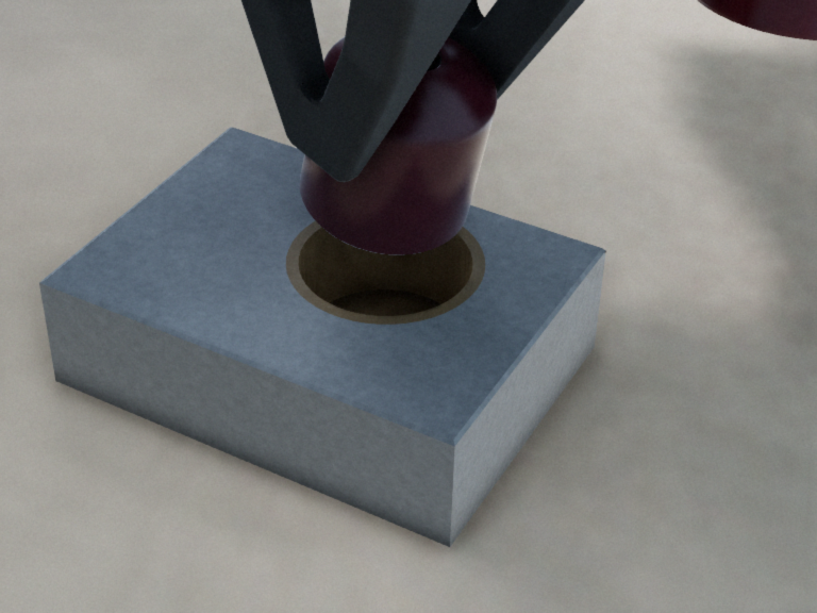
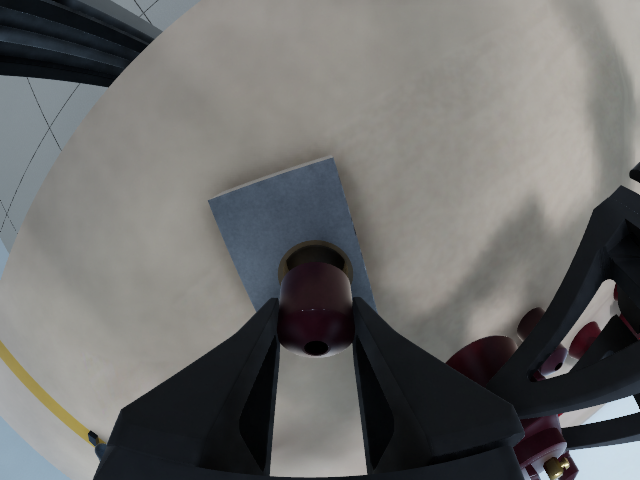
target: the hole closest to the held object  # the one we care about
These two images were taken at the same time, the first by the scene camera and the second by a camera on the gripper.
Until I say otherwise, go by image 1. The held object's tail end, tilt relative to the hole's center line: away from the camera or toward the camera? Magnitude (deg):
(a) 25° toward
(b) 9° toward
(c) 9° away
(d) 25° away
b

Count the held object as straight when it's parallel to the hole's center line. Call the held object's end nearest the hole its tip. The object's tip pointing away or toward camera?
away

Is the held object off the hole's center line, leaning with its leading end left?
Yes

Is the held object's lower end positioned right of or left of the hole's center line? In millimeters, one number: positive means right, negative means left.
0

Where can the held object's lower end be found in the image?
[384, 193]

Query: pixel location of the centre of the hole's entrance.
[385, 261]

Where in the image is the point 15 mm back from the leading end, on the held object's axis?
[399, 130]

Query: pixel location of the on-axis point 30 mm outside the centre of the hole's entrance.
[387, 120]

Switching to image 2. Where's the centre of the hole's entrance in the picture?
[315, 275]

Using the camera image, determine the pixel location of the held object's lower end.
[315, 289]

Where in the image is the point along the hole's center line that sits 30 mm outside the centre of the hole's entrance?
[315, 309]

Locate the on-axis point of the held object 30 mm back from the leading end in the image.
[316, 344]

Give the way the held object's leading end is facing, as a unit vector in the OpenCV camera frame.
[-0.02, -0.53, 0.85]

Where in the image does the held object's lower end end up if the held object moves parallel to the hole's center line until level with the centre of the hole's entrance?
[315, 274]

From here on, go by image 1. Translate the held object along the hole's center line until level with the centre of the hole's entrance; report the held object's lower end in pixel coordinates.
[383, 259]
